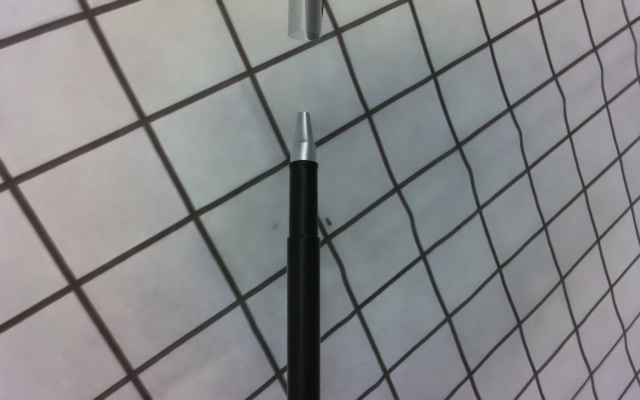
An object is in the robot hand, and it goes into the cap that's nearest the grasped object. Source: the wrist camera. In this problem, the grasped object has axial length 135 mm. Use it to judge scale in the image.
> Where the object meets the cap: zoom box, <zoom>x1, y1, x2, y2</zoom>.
<zoom>180, 10, 450, 280</zoom>
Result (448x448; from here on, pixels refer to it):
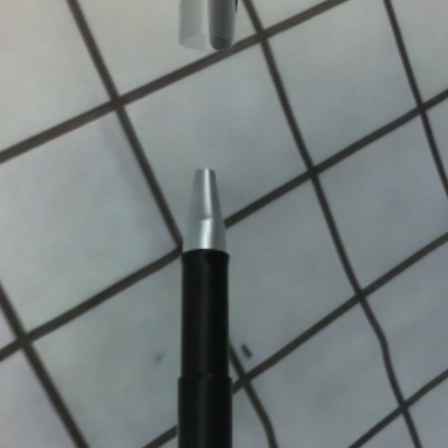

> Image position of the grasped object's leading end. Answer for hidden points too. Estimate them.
[204, 170]

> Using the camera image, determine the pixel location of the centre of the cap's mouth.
[206, 42]

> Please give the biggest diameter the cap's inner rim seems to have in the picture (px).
52 px

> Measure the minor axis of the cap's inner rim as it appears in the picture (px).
14 px

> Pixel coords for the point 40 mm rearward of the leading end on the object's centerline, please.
[205, 397]

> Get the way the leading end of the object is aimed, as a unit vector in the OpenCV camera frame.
[-0.01, -0.98, 0.19]

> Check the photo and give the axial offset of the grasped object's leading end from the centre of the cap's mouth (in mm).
22 mm

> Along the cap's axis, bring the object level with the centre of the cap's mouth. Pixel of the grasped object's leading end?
[206, 45]

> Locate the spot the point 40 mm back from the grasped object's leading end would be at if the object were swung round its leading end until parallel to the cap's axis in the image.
[201, 397]

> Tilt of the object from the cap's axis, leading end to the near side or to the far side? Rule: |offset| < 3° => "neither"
Far side

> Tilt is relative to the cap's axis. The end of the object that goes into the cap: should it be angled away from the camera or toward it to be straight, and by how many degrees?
Toward the camera, 12°
